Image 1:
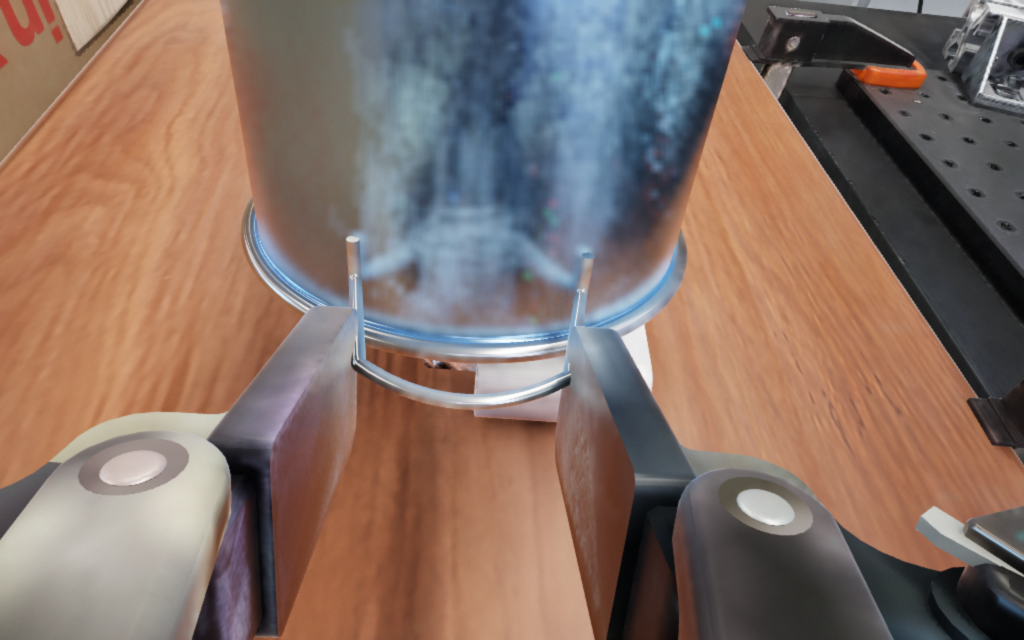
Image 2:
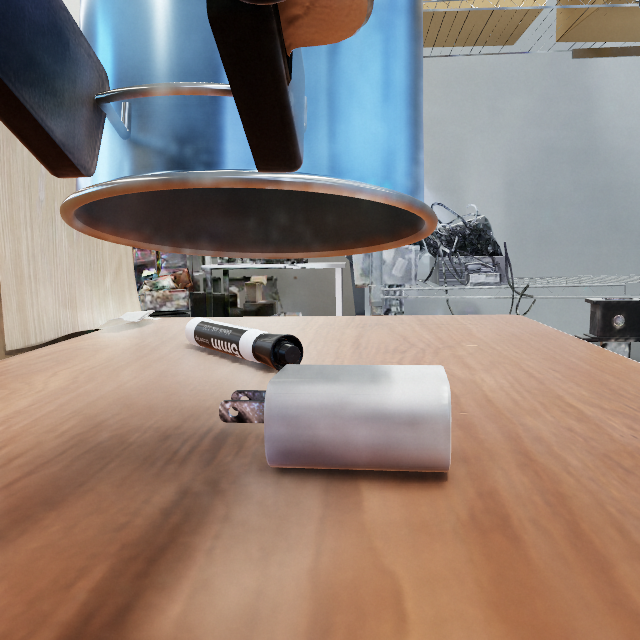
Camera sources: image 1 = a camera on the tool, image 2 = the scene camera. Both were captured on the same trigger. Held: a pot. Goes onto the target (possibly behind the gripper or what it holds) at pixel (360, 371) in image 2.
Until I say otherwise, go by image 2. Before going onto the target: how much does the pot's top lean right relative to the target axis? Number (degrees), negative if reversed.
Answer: 1.3
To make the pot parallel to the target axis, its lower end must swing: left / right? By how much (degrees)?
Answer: right, 1.3°
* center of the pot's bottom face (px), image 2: (254, 232)
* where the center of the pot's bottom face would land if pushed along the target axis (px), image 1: (464, 334)
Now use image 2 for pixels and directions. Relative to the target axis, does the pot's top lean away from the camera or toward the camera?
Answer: away
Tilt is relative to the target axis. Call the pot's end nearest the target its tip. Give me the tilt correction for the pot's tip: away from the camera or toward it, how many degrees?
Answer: Away from the camera, 8.9°
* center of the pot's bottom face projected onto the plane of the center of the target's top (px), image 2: (258, 374)
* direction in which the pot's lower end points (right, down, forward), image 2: [0.00, 1.00, -0.05]
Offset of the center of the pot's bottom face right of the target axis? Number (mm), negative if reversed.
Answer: -28
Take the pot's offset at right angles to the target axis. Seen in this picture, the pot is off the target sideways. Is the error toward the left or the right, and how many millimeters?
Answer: Toward the left, 28 mm
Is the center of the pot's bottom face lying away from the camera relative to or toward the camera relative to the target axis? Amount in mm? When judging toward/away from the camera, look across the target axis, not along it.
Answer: toward, 1 mm
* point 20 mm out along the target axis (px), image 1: (577, 276)
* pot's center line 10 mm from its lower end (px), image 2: (255, 196)
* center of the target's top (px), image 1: (565, 328)
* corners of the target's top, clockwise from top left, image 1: (482, 284), (642, 297), (656, 377), (476, 363)
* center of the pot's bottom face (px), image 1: (471, 221)
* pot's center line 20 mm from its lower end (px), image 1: (477, 136)
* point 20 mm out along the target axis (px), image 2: (360, 299)
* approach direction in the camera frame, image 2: [0.01, 0.99, 0.10]
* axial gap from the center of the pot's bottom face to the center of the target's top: 39 mm
